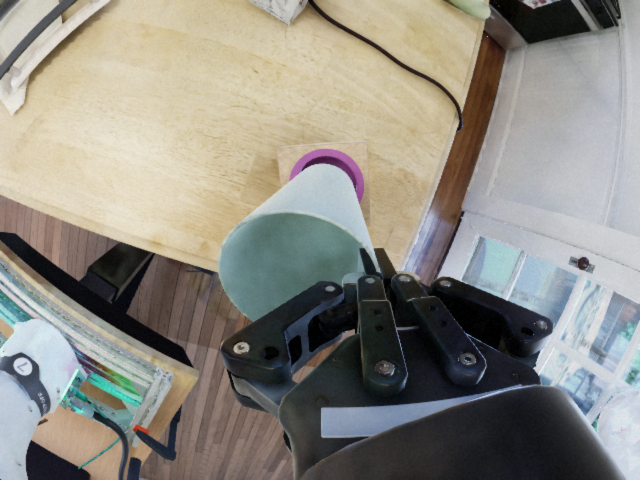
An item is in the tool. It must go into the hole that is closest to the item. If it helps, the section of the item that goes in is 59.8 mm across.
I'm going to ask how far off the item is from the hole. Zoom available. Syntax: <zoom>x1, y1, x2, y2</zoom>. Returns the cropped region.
<zoom>190, 80, 430, 320</zoom>
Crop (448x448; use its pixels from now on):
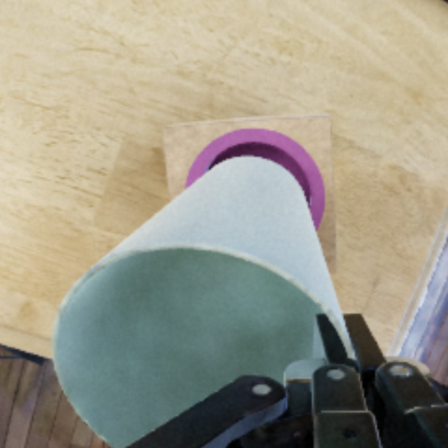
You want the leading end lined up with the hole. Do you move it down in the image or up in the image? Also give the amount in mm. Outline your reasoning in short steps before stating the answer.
Leading end at [249, 209], hole at [254, 198]
Gap along the axis ≈ 42.9 mm
Pushed straight in, it lands at [257, 193]
Its miss has a component of 5.5 px up in the image
Scale that way ≈ 1.72 px/mm
Offset = 5.5 / 1.72 = 3.2 mm
Answer: 3.2 mm down
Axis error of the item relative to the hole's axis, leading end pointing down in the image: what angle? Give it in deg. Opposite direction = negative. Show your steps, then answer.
Leading end at [249, 209]
50 mm back along its center line: [235, 256]
If it were straight, that would be at [237, 237]
The difference has a component of 19.5 px down in the image
At about 2.37 px/mm, that's 19.5 / 2.37 = 8.2 mm
Its rear end leans asin(8.2 / 50) = 9° that way, so its leading end points up in the image
Answer: -9
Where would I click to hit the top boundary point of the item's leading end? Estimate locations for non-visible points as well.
[249, 155]
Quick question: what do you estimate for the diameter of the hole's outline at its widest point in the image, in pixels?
113
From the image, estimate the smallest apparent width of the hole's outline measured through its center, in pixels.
109
